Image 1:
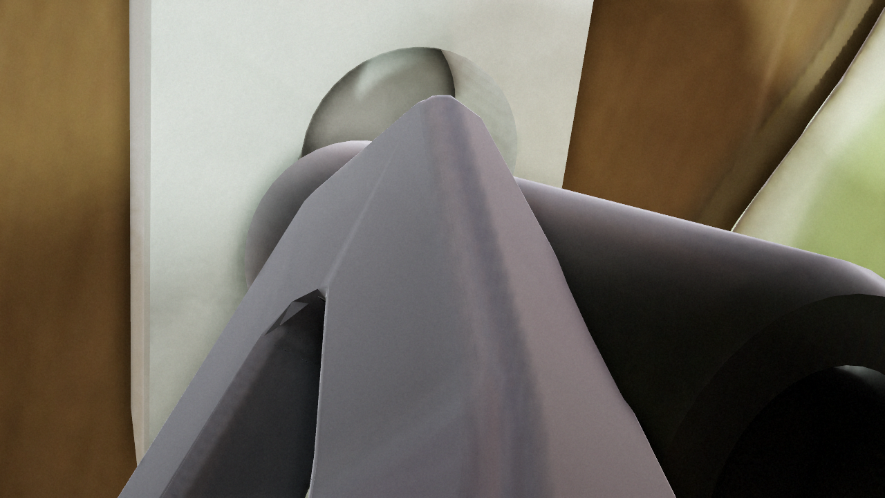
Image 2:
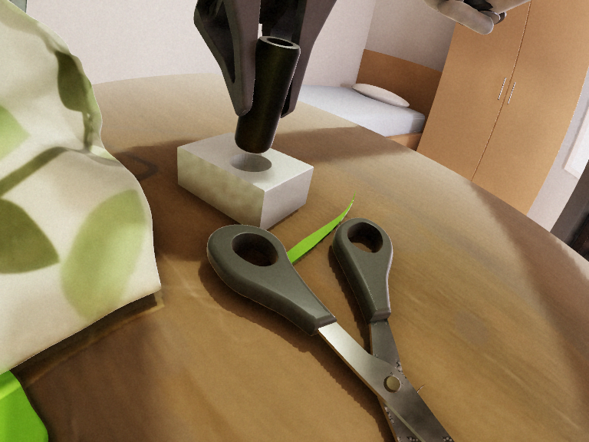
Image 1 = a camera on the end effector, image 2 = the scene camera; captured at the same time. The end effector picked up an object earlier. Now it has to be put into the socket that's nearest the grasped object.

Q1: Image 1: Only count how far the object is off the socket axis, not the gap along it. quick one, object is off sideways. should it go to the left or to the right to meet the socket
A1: to the right
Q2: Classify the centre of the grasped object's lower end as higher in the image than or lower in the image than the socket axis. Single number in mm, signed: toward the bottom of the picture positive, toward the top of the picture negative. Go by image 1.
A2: 5
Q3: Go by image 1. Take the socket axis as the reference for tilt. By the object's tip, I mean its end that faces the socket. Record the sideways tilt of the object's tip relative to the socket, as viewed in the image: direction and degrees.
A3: Left, 7°
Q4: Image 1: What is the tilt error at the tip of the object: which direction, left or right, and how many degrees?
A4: Left, 7°
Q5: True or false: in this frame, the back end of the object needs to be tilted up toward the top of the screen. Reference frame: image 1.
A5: False
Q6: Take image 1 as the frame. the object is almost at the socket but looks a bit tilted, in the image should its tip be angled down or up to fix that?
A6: its tip should be angled up.
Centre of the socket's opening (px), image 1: [412, 159]
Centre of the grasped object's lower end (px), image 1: [348, 250]
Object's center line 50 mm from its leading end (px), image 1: [745, 467]
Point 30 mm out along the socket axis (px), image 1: [544, 297]
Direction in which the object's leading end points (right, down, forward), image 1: [-0.43, -0.19, 0.88]
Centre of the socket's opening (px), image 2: [250, 162]
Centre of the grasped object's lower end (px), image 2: [252, 143]
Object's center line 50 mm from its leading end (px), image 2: [277, 50]
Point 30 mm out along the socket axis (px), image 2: [258, 103]
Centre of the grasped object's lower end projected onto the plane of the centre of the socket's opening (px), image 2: [251, 154]
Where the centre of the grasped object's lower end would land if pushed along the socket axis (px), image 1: [331, 222]
